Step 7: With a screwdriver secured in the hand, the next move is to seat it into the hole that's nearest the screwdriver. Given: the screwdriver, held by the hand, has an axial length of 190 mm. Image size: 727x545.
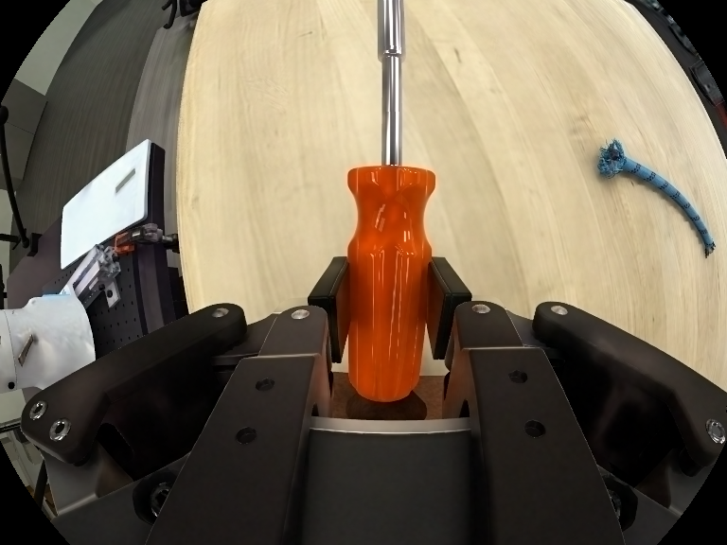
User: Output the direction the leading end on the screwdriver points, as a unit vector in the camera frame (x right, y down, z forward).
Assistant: [-0.01, 0.96, 0.27]
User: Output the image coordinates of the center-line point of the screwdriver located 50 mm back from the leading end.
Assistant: (389, 272)
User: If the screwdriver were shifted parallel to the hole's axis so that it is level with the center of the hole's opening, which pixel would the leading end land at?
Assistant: (382, 398)
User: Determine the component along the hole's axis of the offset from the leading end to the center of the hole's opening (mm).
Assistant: 7.9 mm
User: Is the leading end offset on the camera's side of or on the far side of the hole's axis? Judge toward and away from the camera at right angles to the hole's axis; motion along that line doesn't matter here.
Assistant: Far side
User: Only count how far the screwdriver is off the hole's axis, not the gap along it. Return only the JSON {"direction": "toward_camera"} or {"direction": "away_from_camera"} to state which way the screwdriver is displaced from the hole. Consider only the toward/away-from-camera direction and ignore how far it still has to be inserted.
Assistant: {"direction": "away_from_camera"}
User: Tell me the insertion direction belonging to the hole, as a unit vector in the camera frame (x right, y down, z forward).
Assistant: [-0.02, 0.95, 0.30]
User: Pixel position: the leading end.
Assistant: (383, 385)
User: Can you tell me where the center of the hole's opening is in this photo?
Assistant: (386, 408)
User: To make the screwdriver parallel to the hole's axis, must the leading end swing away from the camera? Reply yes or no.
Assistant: Yes
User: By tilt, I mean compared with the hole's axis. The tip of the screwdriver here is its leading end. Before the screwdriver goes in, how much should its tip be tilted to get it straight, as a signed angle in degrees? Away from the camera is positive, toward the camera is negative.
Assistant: +2°
